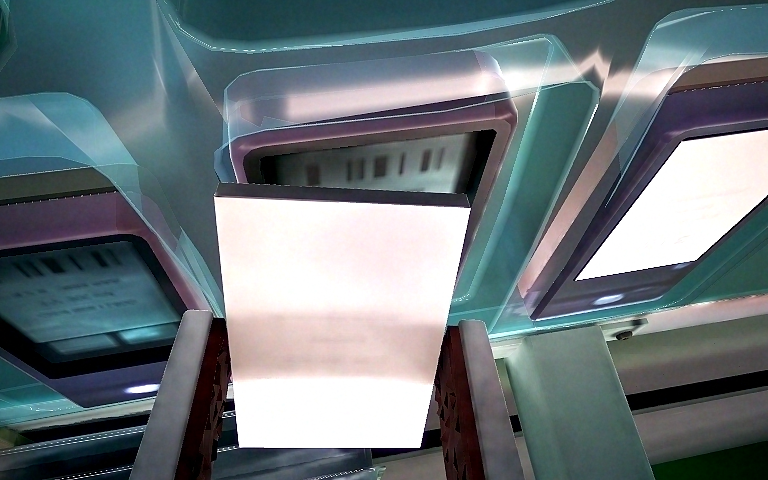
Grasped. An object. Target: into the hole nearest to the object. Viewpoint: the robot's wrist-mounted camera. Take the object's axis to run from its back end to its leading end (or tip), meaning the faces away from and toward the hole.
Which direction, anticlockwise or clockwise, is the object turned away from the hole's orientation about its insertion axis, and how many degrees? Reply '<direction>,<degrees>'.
clockwise,5
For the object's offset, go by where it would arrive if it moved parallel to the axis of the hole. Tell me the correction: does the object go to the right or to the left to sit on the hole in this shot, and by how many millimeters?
To the right, 11.4 millimeters
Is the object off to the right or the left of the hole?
It's off to the left.
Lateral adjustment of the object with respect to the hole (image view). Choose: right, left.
Right
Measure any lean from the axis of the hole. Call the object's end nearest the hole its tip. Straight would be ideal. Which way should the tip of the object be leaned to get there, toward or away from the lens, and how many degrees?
Toward the lens, 25°
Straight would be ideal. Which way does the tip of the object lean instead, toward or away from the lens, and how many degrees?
Away from the lens, 25°
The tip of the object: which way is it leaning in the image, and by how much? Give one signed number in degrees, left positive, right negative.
-6°
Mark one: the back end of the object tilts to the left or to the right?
left
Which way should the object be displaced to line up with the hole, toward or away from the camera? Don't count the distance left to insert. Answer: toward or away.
away
